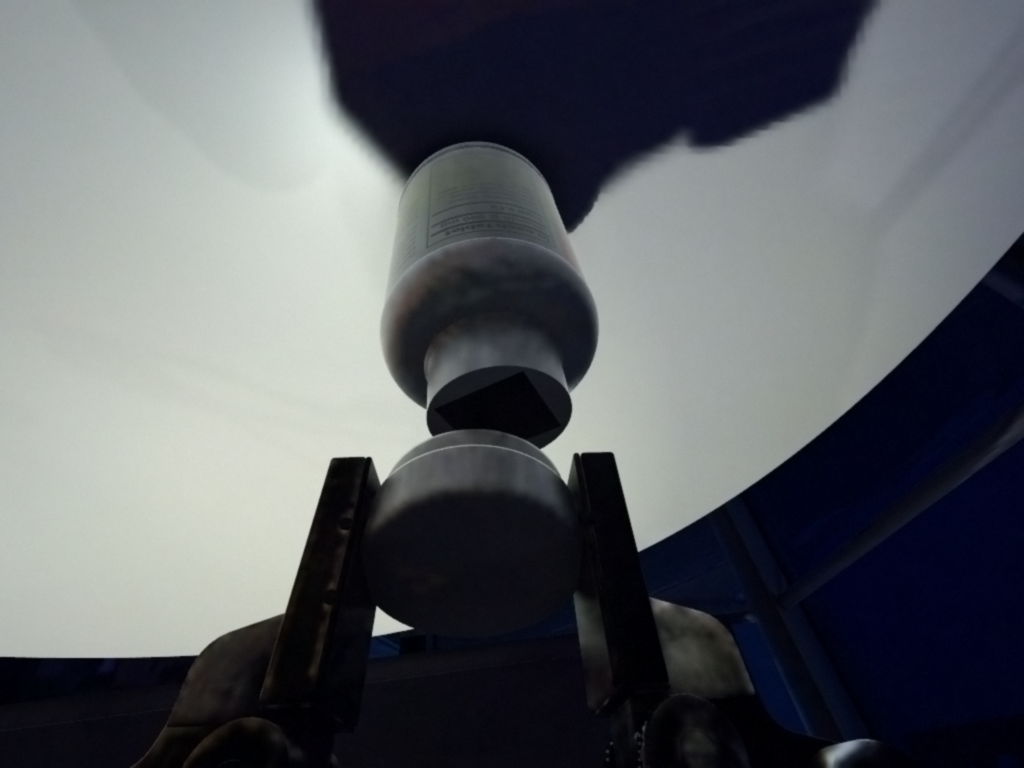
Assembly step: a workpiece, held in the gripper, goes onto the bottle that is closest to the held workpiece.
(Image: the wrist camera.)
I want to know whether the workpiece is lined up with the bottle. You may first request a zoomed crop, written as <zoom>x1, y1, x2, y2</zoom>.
<zoom>210, 340, 620, 750</zoom>
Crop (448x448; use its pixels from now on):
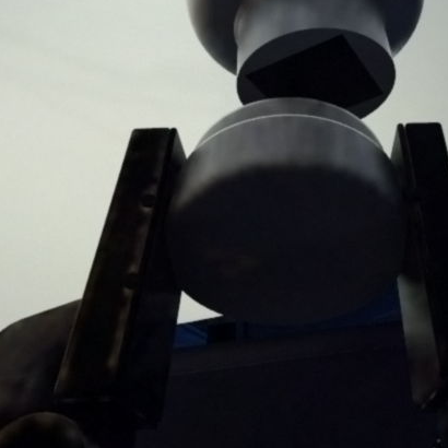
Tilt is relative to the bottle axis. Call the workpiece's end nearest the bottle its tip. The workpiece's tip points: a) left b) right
b
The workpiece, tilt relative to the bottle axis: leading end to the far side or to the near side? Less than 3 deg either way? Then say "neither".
Far side
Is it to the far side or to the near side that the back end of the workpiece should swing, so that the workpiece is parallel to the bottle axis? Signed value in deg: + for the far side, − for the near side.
15
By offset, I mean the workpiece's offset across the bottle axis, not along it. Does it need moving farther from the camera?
No.
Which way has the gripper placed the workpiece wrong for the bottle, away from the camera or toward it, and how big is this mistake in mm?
Away from the camera, 6.3 mm.
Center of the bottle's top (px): (317, 85)
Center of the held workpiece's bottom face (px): (289, 176)
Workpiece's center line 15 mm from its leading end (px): (288, 244)
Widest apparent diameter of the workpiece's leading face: 196 px
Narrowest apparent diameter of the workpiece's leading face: 142 px
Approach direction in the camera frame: [-0.11, -0.71, 0.69]
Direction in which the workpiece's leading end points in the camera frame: [-0.06, -0.51, 0.86]
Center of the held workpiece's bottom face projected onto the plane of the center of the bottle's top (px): (286, 107)
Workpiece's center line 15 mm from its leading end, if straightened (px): (294, 257)
